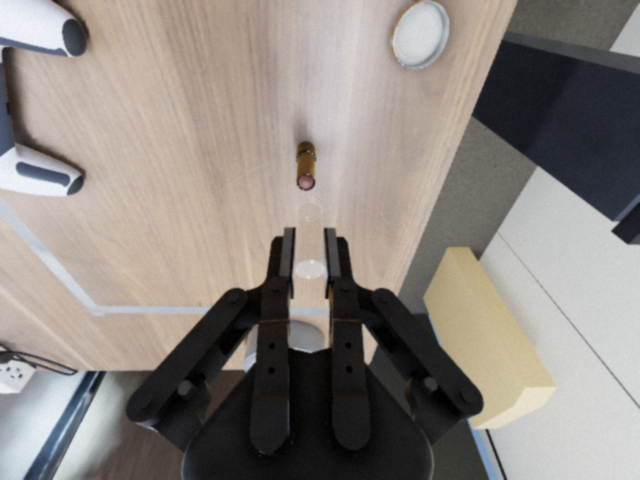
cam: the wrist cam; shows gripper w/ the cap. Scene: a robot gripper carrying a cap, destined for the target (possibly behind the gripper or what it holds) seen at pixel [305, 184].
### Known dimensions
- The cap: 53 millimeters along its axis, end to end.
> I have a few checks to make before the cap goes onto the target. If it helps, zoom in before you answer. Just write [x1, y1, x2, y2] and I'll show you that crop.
[250, 170, 350, 270]
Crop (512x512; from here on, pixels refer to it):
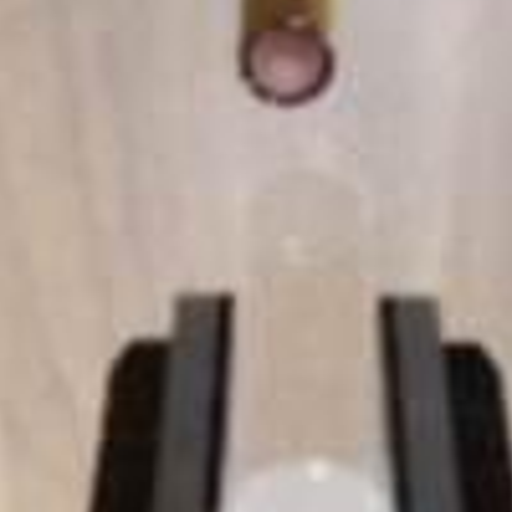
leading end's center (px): (303, 195)
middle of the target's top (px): (285, 74)
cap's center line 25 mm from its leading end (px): (304, 330)
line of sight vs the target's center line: 30.8 degrees
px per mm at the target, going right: 6.6
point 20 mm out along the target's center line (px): (285, 149)
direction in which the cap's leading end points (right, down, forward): [-0.03, -0.74, 0.67]
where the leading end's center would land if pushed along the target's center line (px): (301, 74)
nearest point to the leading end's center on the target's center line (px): (285, 195)
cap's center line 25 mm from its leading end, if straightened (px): (304, 315)
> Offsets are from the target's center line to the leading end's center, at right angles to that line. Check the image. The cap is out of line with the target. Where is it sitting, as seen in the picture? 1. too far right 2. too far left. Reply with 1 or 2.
1
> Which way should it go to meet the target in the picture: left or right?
Left
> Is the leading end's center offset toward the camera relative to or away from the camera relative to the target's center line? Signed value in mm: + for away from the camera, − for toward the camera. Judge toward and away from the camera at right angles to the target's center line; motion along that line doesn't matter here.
-0.1
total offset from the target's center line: 2.4 mm
